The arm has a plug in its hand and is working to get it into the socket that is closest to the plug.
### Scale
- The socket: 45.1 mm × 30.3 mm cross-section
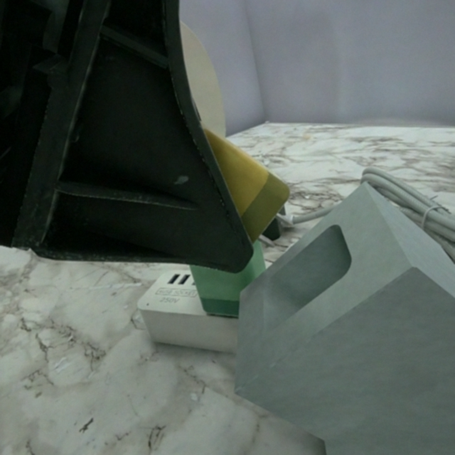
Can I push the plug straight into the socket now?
No. Swing the plug's rear end 4.6° up in the image and 10.9° away from the camera, pivoting on its leading end. Twist it 14.5° clockwise, as seen from its rear end. Move the plug 9.8 mm down in the image and 27.7 mm toward the camera. Then guide it straight in.

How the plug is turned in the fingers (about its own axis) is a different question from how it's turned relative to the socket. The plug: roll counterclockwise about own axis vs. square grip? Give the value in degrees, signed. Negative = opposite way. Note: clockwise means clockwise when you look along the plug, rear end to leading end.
5.8

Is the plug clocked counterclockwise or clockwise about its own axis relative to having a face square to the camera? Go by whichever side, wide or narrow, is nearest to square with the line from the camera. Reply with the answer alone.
clockwise
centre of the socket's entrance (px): (301, 277)
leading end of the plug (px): (281, 234)
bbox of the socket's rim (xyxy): [263, 219, 355, 337]
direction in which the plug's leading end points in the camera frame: [0.78, 0.43, 0.45]
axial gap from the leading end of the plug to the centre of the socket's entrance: 4.9 mm
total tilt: 11.8°
